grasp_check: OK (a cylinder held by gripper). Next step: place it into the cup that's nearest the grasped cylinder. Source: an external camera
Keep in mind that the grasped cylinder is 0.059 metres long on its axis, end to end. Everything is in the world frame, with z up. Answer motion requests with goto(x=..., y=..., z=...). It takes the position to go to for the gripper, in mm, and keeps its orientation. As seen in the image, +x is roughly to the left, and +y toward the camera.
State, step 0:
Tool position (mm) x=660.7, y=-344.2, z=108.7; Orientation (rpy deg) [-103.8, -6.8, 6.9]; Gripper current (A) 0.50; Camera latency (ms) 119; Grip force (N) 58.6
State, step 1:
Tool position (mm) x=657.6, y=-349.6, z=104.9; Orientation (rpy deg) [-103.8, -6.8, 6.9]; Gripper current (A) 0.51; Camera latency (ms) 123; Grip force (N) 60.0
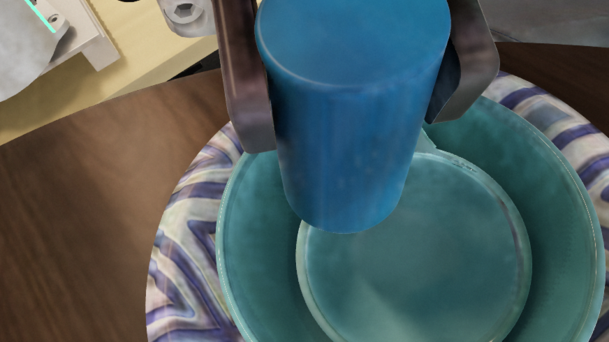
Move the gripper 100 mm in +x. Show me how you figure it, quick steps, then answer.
Now at x=657.6, y=-349.6, z=104.9
Move by x=100.0, y=0.0, z=0.0
x: 657.6 + 100.0 = 757.6
y: -349.6 + 0.0 = -349.6
z: 104.9 + 0.0 = 104.9
Answer: goto(x=757.6, y=-349.6, z=104.9)

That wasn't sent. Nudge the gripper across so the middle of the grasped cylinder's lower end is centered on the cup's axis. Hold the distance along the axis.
goto(x=647.8, y=-338.2, z=104.9)
